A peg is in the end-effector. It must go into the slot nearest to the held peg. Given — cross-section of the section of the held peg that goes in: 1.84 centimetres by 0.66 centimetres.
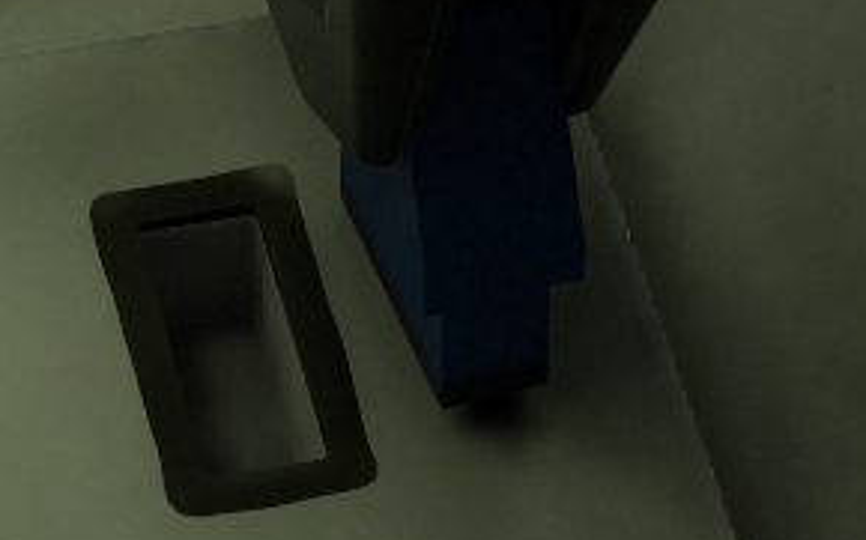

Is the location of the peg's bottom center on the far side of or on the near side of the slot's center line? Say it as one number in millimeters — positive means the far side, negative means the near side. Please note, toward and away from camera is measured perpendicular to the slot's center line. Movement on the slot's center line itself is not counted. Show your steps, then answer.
Bottom at (442, 288), slot at (232, 338)
Gap along the axis ≈ 1.2 mm
Pushed straight in, it lands at (441, 300)
Its miss has a component of 49.9 px to the far side
Scale that way ≈ 13.38 px/mm
Offset = 49.9 / 13.38 = 3.7 mm
Answer: 3.7
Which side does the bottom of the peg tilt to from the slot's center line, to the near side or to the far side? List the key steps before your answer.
If it were straight, the peg would be seen about 39° from end-on
It's seen about 44° from end-on
Its upper end leans 44 - 39 = 5° to the far side, so its bottom points to the near side
Answer: near side
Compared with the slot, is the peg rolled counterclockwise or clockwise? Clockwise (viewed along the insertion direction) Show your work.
Across its bottom, its midline runs from (389, 301) to (495, 275)
Matched to the slot, that would run from (388, 298) to (496, 278)
So it's rolled about 5° counterclockwise
Answer: counterclockwise
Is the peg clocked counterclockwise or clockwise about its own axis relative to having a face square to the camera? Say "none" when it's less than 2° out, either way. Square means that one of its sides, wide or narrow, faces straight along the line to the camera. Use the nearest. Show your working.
Across its bottom, its midline runs from (389, 301) to (495, 275)
Square to the camera, that would run from (386, 287) to (498, 288)
So it's rolled about 20° counterclockwise
Answer: counterclockwise
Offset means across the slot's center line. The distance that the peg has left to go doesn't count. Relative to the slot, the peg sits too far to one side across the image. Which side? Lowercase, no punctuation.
right
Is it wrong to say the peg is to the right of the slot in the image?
No
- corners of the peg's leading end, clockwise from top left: (340, 196), (443, 171), (548, 383), (441, 410)
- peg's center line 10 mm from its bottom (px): (444, 166)
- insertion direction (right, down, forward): [-0.01, 0.56, 0.83]
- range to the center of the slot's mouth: 28.2 cm
